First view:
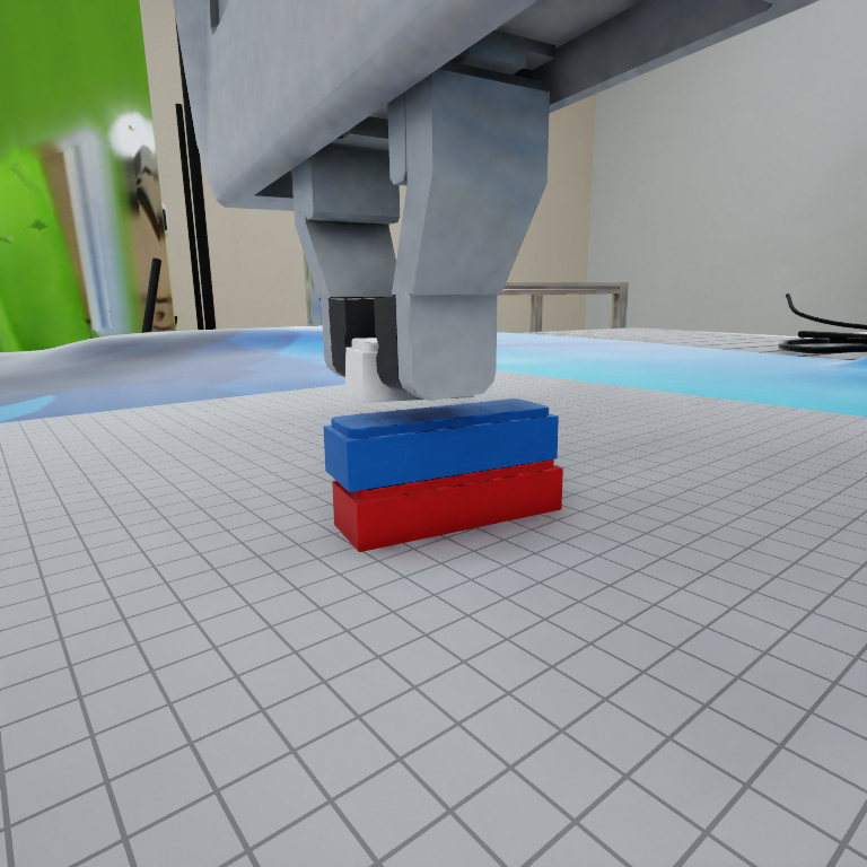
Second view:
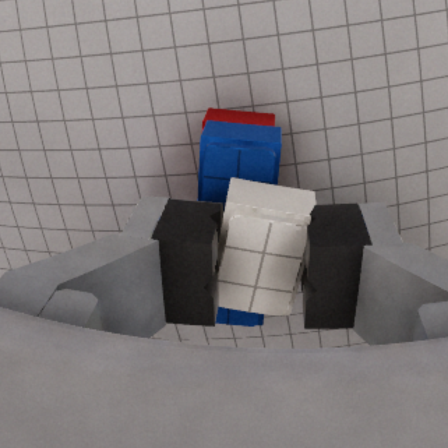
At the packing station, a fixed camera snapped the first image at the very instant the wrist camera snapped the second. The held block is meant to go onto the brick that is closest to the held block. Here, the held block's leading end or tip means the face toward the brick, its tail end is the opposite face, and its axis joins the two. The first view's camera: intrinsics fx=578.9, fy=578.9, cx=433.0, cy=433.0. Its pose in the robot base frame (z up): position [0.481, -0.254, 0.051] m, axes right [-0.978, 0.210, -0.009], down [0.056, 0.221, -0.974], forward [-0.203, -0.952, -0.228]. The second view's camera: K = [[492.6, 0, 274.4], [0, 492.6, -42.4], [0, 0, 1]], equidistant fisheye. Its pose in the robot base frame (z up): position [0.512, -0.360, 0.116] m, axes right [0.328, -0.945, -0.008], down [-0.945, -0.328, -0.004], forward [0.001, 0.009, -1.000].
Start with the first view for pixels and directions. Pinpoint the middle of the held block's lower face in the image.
x=408, y=394
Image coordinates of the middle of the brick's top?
x=444, y=411
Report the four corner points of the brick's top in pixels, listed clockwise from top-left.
x=327, y=415, x=516, y=397, x=553, y=406, x=349, y=429
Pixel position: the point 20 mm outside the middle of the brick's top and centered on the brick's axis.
x=443, y=313
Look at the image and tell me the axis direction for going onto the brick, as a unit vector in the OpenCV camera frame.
[0.01, 0.97, 0.23]
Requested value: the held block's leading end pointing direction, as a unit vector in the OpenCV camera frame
[-0.01, 0.98, 0.21]
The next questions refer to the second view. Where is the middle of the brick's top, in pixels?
x=232, y=247
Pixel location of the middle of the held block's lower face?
x=261, y=235
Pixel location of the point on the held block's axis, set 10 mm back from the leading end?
x=259, y=265
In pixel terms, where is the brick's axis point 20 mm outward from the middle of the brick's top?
x=222, y=308
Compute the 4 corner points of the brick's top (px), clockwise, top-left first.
x=203, y=144, x=276, y=151, x=259, y=328, x=196, y=322
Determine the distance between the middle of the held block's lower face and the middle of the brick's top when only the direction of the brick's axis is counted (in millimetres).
3 mm
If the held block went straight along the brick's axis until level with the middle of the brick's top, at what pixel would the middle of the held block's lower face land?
x=262, y=227
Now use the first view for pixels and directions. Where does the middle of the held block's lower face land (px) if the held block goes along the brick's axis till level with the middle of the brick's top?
x=408, y=409
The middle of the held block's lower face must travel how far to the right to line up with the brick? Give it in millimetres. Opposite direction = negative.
7
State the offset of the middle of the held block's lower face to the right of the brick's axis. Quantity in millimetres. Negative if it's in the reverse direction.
-7
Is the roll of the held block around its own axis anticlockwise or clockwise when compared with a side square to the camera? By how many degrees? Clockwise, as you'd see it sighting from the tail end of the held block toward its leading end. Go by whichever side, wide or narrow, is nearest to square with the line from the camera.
anticlockwise, 18 degrees
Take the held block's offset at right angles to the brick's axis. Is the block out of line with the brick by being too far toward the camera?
No
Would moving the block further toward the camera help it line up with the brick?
Yes
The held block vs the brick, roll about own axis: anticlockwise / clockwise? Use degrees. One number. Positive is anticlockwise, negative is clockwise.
-6
